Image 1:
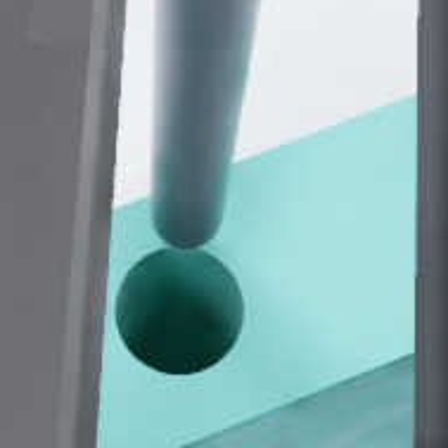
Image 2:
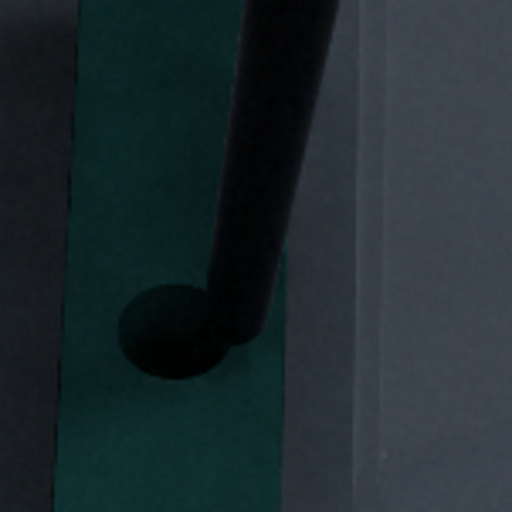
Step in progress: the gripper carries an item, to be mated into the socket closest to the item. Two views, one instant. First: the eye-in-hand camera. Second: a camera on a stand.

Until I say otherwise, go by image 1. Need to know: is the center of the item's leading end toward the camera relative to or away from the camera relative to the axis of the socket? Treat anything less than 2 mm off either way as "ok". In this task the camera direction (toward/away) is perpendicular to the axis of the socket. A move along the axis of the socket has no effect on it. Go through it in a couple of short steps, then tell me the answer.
Image 1: leading end at (185, 226), socket at (179, 310)
Image 2: leading end at (232, 330), socket at (175, 331)
Let g be the gap along the axis, d the offset away from image 1's camera, and s the offset to the right in image 1
s ≈ -0.3 mm
In image 1 it looks 5.0 mm out along the axis: 0.27 g + 0.96 d = 5.0
In image 2 it looks 0.1 mm out along the axis: 0.57 g - 0.42 d - 0.71 s = 0.1
Solving: g = 3.0 mm, d = 4.4 mm
Final answer: Away
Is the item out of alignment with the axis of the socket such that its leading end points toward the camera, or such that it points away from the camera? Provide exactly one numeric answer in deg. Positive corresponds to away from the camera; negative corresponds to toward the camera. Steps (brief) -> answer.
If it were straight, the item would be seen about 17° from end-on
It's seen about 22° from end-on
Its upper end leans 22 - 17 = 5° away from the camera, so its leading end points toward the camera
Final answer: -5
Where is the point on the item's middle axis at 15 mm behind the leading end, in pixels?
(194, 127)
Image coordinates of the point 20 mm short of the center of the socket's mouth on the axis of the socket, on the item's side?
(192, 212)
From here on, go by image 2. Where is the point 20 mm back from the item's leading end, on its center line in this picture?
(261, 169)
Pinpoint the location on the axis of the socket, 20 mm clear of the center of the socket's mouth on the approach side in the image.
(177, 162)
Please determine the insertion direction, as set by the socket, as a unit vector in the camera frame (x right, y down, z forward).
[-0.03, 0.59, 0.80]
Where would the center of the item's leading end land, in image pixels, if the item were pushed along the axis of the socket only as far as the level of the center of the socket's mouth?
(231, 355)
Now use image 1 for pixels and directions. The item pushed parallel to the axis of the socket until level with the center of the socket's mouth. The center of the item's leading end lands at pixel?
(183, 241)
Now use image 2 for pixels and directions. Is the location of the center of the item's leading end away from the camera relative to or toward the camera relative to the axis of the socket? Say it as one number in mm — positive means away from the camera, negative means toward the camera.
-1.9
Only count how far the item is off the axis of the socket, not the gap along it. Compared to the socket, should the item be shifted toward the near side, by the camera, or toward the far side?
Toward the far side, 1.9 mm.
